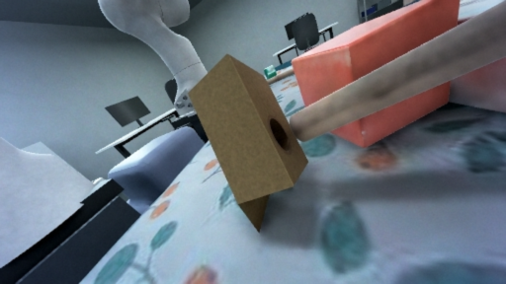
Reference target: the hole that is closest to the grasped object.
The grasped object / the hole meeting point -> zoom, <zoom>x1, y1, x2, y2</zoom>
<zoom>250, 40, 430, 220</zoom>
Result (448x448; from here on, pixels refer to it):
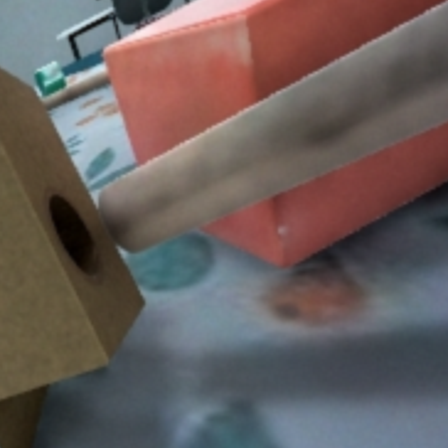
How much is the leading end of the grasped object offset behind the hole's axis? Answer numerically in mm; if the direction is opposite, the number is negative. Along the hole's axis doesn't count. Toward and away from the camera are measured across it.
12
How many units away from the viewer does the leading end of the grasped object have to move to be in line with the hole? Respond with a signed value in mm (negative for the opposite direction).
-12
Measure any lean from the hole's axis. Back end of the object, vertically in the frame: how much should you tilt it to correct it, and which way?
2°, up
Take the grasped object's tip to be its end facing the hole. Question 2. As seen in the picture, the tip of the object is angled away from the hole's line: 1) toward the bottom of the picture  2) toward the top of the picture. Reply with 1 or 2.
2
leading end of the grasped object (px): [106, 226]
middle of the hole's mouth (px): [75, 234]
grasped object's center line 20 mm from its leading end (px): [195, 183]
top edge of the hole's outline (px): [54, 194]
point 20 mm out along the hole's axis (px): [170, 185]
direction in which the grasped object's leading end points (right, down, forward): [-0.78, 0.40, 0.48]
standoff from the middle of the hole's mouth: 3 mm
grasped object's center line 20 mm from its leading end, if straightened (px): [193, 181]
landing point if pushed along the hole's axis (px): [93, 233]
